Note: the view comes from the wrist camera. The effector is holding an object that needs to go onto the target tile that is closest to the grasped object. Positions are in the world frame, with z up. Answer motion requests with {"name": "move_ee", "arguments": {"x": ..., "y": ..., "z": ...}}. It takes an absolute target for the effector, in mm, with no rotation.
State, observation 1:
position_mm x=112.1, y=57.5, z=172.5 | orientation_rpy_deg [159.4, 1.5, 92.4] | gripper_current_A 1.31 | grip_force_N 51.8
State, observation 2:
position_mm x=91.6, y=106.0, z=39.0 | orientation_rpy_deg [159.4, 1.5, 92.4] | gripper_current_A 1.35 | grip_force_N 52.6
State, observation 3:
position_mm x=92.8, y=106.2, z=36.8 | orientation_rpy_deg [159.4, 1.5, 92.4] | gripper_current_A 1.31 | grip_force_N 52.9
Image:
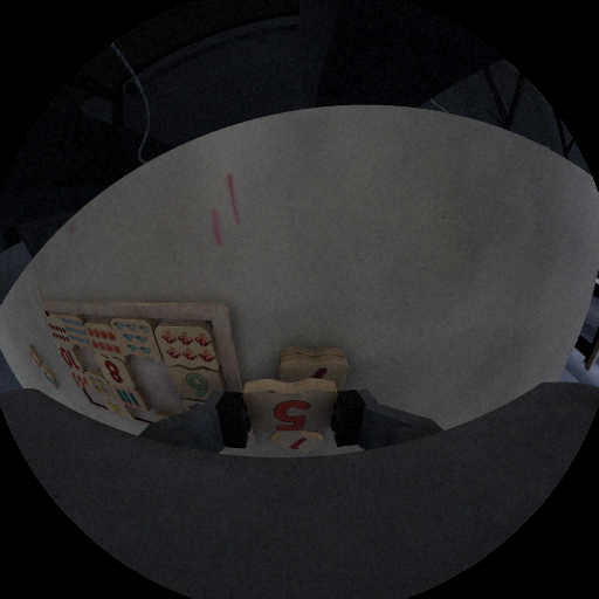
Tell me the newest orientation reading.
[159.4, 1.5, 92.4]
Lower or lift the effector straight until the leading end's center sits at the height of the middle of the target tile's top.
{"name": "move_ee", "arguments": {"x": 92.8, "y": 106.2, "z": 12.3}}
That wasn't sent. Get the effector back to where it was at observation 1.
{"name": "move_ee", "arguments": {"x": 112.1, "y": 57.5, "z": 172.5}}
